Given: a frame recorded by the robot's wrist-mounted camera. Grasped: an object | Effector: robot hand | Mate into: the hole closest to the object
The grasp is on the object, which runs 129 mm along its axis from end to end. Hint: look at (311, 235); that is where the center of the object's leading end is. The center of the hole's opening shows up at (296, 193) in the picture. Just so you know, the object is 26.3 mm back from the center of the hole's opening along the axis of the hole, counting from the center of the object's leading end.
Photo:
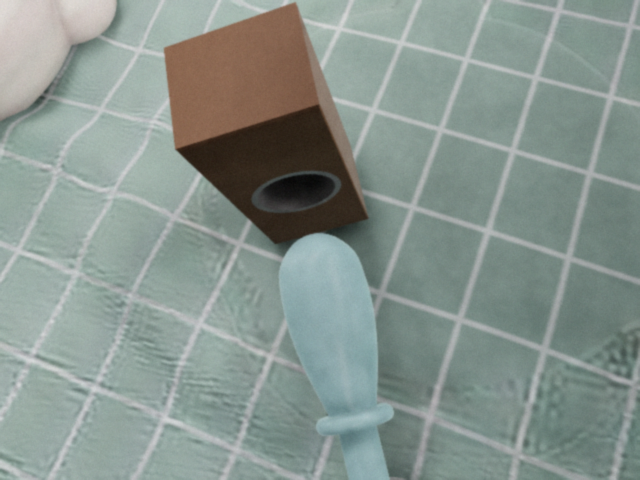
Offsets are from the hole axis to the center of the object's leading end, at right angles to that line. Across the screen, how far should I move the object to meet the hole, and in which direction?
2.3 mm to the left
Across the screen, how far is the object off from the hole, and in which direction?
2.3 mm to the right
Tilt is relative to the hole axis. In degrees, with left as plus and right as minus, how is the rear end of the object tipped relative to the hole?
-2°
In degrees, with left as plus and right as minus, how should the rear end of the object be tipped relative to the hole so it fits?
+2°
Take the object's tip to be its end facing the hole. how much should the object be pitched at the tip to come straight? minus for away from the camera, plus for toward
-6°
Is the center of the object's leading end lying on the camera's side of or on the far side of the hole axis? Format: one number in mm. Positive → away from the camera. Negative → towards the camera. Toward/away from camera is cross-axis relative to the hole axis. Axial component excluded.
-16.8
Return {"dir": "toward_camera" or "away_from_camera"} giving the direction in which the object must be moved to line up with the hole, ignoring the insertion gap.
{"dir": "away_from_camera"}
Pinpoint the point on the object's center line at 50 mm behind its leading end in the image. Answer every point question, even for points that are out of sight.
(342, 370)
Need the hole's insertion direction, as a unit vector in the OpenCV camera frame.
[-0.19, -0.92, 0.35]
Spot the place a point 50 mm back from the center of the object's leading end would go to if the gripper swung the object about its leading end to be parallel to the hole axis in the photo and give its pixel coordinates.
(338, 370)
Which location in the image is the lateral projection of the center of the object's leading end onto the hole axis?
(308, 251)
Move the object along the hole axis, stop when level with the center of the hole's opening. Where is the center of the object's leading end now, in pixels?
(298, 173)
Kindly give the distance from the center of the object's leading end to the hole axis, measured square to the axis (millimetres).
16.9 mm
